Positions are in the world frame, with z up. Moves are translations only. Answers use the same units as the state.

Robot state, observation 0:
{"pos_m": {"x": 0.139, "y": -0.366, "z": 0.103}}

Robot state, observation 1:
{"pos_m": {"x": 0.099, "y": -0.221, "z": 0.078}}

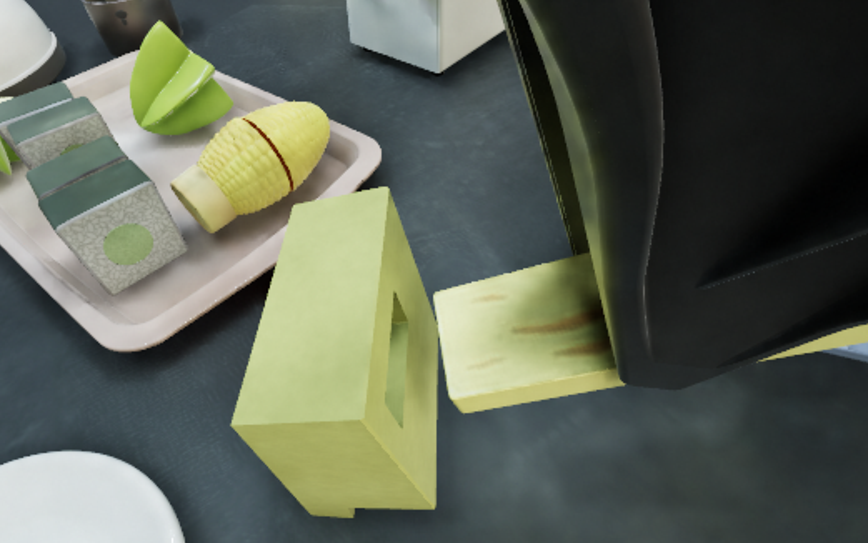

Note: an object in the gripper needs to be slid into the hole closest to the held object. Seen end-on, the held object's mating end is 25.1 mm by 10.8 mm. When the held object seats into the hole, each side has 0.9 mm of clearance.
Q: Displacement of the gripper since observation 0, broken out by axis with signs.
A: {"x": -0.040, "y": 0.145, "z": -0.025}
